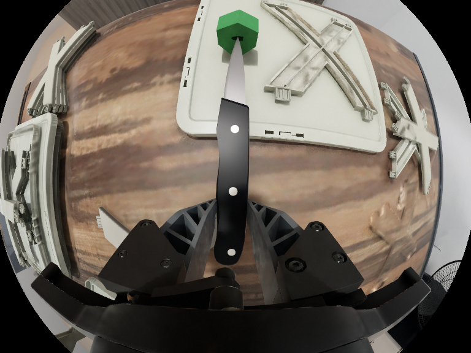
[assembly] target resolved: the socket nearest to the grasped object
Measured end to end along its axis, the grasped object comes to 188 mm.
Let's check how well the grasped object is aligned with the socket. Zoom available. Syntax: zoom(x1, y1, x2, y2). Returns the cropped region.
zoom(170, 0, 270, 100)
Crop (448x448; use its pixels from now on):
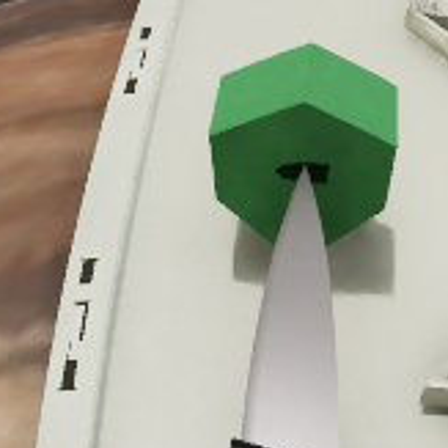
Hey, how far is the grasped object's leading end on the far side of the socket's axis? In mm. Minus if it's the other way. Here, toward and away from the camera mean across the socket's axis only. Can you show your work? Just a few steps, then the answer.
Leading end at (304, 166), socket at (301, 172)
Gap along the axis ≈ 0.4 mm
Pushed straight in, it lands at (304, 164)
Its miss has a component of 7.9 px closer to the camera
Scale that way ≈ 3.25 px/mm
Offset = 7.9 / 3.25 = 2.4 mm
Answer: -2.4
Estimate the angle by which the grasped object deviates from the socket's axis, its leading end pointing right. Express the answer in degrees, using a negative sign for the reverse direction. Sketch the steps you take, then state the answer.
Leading end at (304, 166)
50 mm back along its center line: (291, 364)
If it were straight, that would be at (285, 364)
The difference has a component of 5.3 px right
At about 5.97 px/mm, that's 5.3 / 5.97 = 0.9 mm
Its tail end leans asin(0.9 / 50) = 1° that way, so its leading end points left
Answer: -1
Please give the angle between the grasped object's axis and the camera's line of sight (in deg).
44 degrees
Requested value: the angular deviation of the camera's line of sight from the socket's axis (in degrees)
45 degrees
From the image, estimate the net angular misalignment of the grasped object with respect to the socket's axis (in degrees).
1 degree
